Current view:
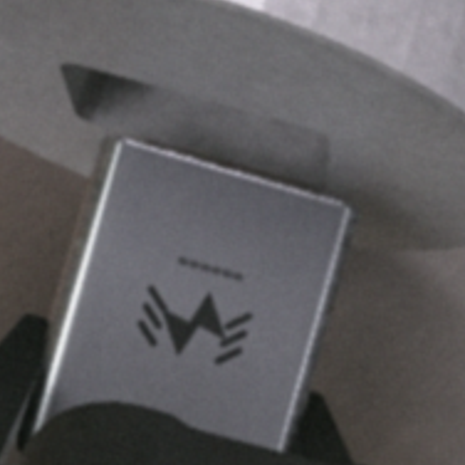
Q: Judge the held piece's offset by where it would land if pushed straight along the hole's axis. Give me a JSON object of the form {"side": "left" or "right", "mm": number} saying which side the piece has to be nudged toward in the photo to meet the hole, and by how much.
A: {"side": "left", "mm": 7}
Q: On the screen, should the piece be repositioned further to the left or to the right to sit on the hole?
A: It should be repositioned further to the left.
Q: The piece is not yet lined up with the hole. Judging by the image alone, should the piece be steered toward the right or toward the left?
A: Toward the left
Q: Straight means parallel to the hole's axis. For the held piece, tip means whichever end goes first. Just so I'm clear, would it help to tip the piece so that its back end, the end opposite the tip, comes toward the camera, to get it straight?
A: Yes
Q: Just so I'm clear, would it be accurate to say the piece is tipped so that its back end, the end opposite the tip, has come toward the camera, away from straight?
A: No
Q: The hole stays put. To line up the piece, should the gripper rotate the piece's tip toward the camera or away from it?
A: Rotate the tip 14° away from the camera.
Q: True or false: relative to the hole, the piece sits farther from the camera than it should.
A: True
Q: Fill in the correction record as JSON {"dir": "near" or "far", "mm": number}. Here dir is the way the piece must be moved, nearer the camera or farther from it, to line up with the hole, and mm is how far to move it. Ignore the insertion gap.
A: {"dir": "near", "mm": 3}
